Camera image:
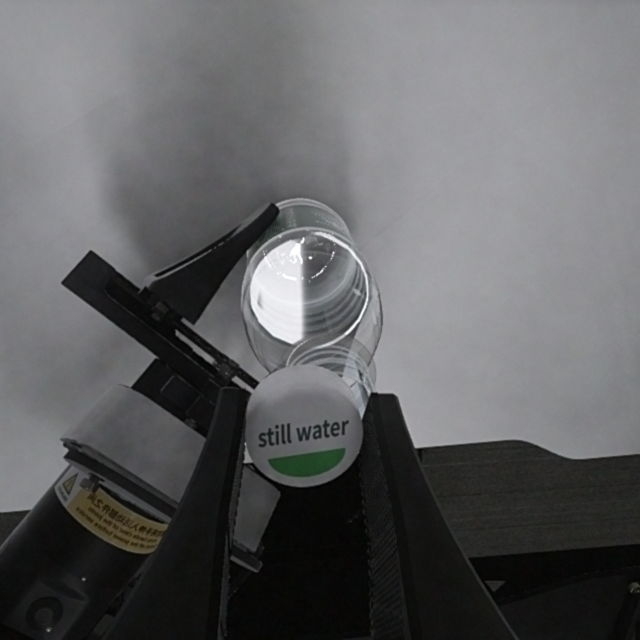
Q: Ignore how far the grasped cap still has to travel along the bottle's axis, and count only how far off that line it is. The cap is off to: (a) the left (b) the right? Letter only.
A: a
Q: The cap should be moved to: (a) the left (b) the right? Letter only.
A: b
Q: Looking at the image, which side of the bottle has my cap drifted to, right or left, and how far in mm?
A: Left, 8.6 mm
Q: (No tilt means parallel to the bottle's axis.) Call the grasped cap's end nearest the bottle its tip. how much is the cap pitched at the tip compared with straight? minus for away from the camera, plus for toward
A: -5°
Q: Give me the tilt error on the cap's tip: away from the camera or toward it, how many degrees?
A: Away from the camera, 5°
